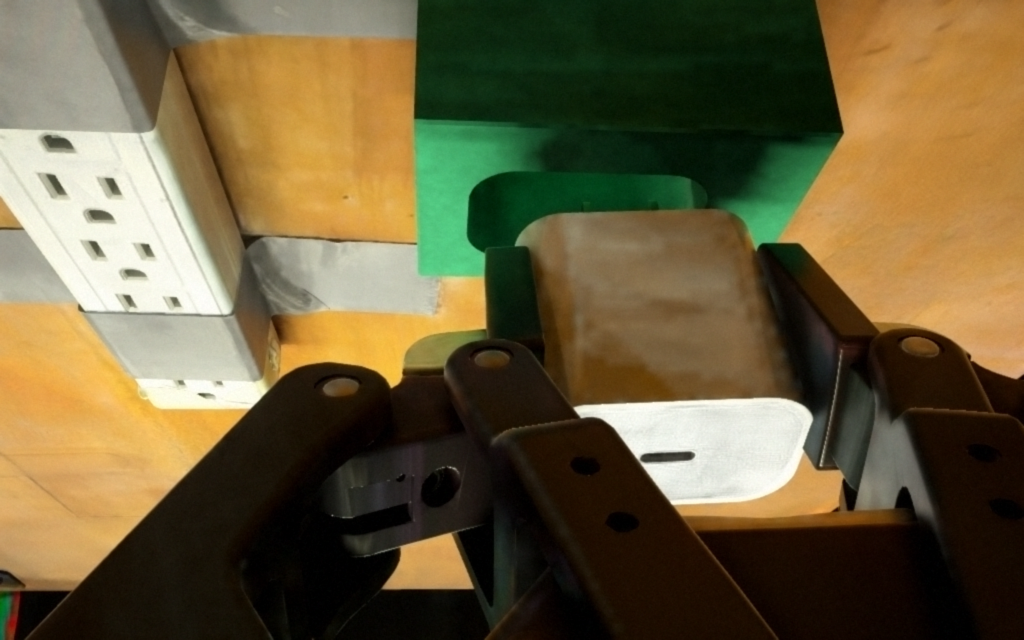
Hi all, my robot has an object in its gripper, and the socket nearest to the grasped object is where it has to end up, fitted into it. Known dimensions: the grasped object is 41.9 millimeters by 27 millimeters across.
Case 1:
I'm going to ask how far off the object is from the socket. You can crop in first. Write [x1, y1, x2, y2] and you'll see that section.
[380, 50, 910, 580]
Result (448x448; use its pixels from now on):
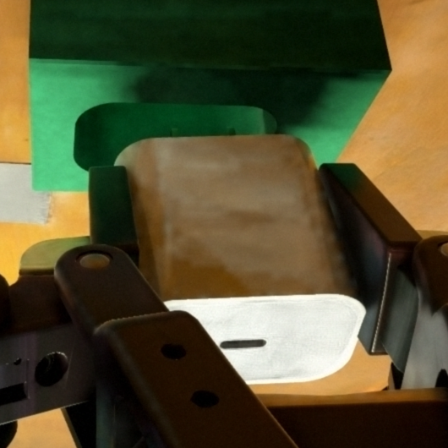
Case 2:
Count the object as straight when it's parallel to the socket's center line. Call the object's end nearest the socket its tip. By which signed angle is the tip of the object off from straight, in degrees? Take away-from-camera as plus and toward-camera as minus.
+16°
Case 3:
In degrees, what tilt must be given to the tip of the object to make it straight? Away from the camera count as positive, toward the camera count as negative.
-16°
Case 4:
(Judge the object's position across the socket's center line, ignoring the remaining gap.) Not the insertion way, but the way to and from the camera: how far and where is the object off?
5 mm too close to the camera
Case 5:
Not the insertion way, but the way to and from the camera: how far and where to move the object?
5 mm farther from the camera
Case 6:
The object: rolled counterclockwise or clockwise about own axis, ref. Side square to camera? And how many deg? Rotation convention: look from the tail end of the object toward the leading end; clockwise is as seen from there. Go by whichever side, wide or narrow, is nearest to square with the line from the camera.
clockwise, 14°
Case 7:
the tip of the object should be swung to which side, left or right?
right
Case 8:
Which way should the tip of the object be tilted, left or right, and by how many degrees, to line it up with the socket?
Right, 4 degrees
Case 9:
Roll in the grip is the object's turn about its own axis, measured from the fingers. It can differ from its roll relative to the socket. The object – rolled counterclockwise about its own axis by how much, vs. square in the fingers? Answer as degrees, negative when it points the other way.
1
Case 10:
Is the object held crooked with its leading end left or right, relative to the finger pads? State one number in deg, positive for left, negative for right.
0
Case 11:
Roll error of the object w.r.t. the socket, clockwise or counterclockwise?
counterclockwise
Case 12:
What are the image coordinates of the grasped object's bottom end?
(200, 134)
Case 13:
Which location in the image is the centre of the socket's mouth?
(172, 143)
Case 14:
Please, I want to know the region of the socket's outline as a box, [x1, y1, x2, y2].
[73, 102, 276, 178]
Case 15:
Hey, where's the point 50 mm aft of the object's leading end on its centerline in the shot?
(236, 309)
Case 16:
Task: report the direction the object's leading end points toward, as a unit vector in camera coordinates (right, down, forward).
[-0.06, -0.73, 0.68]
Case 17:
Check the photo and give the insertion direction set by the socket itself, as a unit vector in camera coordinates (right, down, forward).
[-0.02, -0.89, 0.45]
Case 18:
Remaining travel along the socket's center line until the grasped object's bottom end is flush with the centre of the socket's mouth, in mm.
2 mm
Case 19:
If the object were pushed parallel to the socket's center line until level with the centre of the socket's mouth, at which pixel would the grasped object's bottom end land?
(200, 128)
